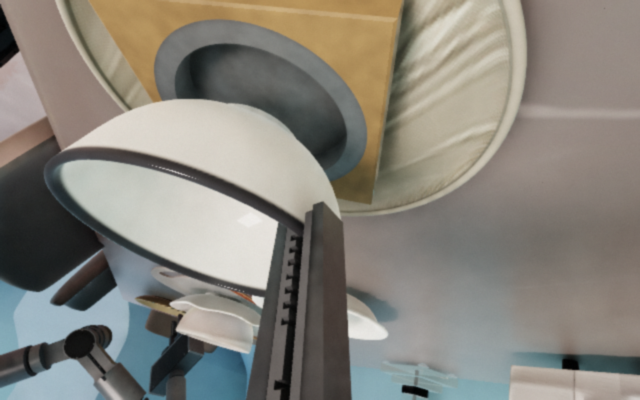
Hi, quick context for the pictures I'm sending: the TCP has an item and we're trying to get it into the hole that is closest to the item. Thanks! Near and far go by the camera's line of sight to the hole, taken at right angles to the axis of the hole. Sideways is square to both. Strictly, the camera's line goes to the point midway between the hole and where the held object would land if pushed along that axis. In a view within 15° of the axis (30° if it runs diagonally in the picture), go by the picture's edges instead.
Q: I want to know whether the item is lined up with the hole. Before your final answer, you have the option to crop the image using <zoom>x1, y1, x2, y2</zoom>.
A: <zoom>80, 0, 440, 360</zoom>
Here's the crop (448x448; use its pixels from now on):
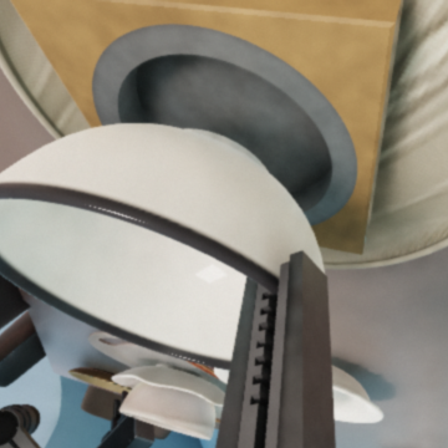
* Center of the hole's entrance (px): (225, 153)
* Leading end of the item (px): (216, 175)
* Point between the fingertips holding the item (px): (287, 276)
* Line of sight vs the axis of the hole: 53°
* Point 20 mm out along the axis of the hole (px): (205, 196)
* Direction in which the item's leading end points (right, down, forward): [0.25, -0.83, 0.50]
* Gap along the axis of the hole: 1.4 mm
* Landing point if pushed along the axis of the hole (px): (217, 172)
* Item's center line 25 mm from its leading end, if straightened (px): (192, 227)
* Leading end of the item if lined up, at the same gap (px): (224, 156)
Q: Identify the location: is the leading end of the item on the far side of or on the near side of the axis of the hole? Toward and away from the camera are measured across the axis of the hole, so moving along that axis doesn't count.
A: Far side
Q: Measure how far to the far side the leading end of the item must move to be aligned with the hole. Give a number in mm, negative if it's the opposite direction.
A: -13.0
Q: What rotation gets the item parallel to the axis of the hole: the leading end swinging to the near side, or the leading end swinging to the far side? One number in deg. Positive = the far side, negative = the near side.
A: -1
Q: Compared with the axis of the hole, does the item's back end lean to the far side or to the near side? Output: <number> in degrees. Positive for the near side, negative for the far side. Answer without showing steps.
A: 1
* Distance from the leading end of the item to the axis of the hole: 13.0 mm
